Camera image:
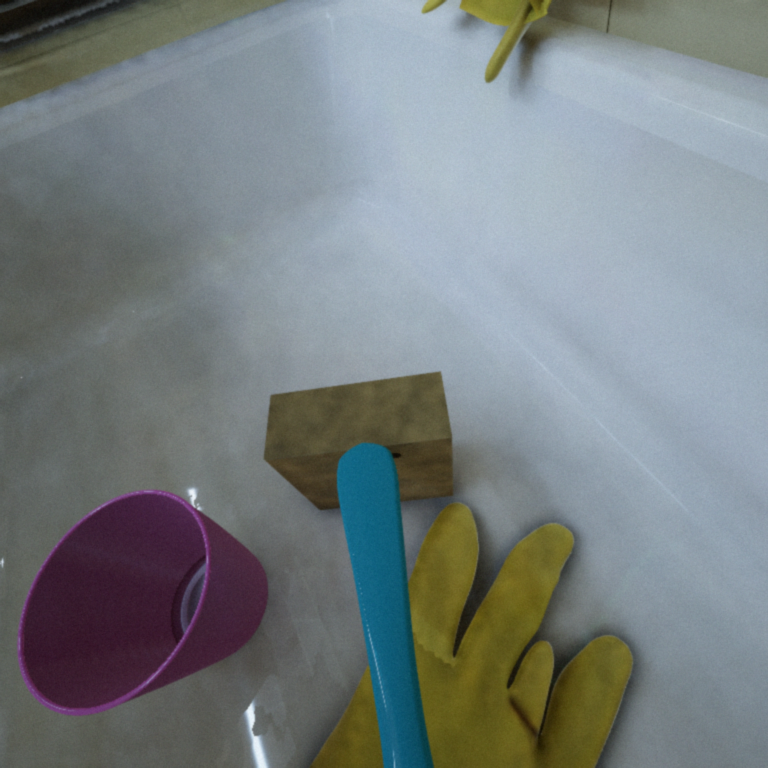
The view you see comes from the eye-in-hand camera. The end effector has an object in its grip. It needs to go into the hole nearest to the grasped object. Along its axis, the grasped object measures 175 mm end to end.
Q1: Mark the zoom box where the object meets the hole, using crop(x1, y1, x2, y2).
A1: crop(230, 360, 530, 660)
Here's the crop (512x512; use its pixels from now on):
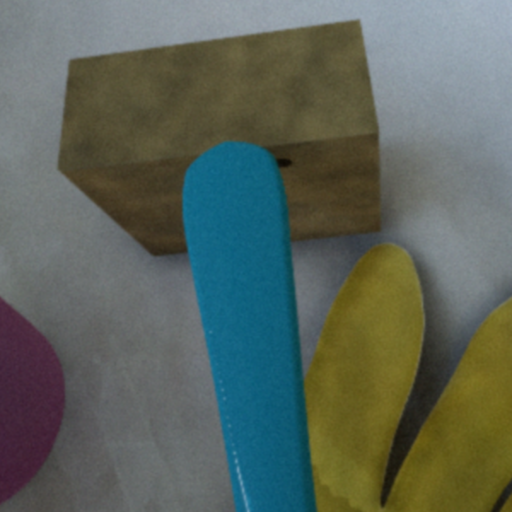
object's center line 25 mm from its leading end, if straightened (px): [230, 251]
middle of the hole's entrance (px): [245, 166]
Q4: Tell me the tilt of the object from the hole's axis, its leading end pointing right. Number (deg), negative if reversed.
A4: -5
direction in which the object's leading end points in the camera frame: [-0.15, -0.68, 0.72]
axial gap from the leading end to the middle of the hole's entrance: 1.7 mm
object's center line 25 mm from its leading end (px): [239, 239]
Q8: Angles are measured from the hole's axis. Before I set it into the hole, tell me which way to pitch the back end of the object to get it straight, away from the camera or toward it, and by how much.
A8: Away from the camera by 13°
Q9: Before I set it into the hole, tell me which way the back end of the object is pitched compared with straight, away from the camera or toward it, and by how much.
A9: Toward the camera by 13°
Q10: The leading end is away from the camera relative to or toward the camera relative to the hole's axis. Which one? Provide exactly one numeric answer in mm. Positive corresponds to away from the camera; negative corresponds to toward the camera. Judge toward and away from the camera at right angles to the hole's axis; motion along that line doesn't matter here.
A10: -16.9
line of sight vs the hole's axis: 68 degrees
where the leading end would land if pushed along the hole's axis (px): [226, 140]
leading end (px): [226, 146]
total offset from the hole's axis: 17.5 mm
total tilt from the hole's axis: 14 degrees
